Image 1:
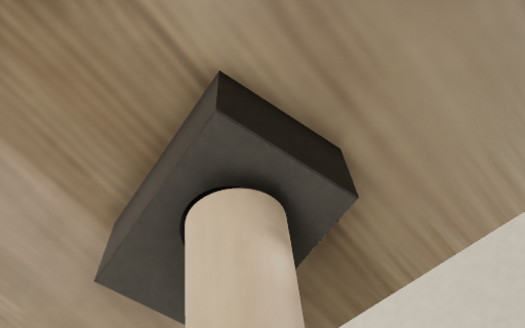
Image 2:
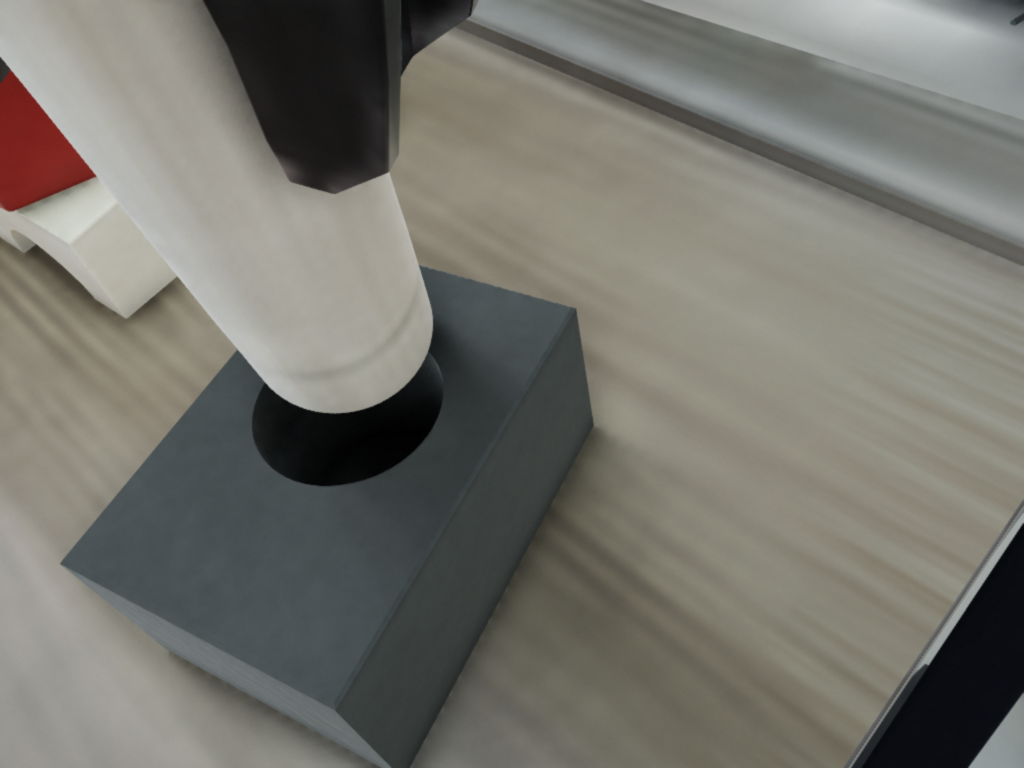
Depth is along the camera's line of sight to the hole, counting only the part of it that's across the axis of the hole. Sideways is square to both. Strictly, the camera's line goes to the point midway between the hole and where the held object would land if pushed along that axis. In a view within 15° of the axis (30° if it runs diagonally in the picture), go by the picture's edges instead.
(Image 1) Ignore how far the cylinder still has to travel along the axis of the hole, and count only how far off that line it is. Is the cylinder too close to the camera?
Yes.
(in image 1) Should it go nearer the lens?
No
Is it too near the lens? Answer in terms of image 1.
Yes
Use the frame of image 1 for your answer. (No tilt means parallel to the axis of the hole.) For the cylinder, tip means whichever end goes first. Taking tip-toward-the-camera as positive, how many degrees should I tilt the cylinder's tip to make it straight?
-16 degrees
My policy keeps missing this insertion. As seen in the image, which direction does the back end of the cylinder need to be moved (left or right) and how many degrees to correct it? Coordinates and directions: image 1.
Left, 5 degrees
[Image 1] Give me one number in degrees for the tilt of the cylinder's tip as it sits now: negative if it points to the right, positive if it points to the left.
+5°
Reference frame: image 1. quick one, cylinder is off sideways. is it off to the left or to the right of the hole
to the right
